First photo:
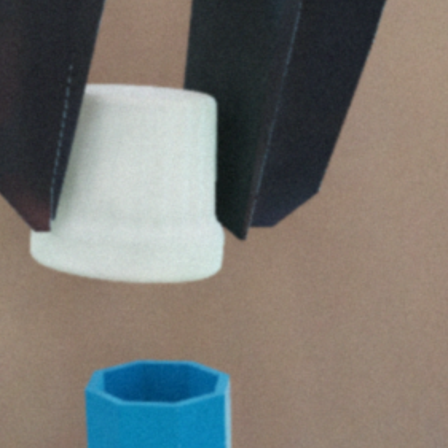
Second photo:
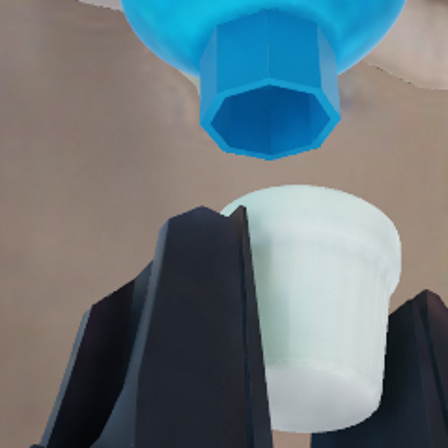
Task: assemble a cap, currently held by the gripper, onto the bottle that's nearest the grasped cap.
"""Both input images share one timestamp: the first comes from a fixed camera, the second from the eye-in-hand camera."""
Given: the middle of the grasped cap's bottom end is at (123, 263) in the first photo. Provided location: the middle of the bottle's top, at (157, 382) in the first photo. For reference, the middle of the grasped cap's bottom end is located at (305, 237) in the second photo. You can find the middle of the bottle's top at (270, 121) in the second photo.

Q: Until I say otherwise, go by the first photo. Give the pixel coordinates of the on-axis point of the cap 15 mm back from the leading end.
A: (132, 155)
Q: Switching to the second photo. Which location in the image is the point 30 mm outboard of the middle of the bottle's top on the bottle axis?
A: (278, 311)
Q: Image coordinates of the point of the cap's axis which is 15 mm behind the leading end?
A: (299, 336)
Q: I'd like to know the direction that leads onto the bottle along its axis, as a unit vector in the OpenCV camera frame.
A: [-0.03, -0.82, 0.58]
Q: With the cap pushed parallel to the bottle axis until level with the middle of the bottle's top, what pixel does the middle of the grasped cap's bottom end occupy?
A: (298, 128)
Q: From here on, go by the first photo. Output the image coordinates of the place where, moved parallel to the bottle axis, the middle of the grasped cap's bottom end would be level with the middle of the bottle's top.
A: (129, 388)
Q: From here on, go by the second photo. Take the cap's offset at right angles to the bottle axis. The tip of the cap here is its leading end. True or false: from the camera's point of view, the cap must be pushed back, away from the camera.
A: False
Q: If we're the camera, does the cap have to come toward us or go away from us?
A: toward us
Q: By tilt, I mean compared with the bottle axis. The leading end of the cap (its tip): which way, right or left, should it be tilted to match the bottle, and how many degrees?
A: Left, 6°
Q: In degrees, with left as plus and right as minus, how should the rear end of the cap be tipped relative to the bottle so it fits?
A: -6°
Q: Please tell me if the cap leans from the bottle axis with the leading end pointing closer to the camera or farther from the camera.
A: farther
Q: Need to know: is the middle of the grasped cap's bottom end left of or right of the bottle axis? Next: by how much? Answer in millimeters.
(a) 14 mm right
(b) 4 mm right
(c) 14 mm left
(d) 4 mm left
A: b
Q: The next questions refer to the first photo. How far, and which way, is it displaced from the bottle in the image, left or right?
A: 4 mm left
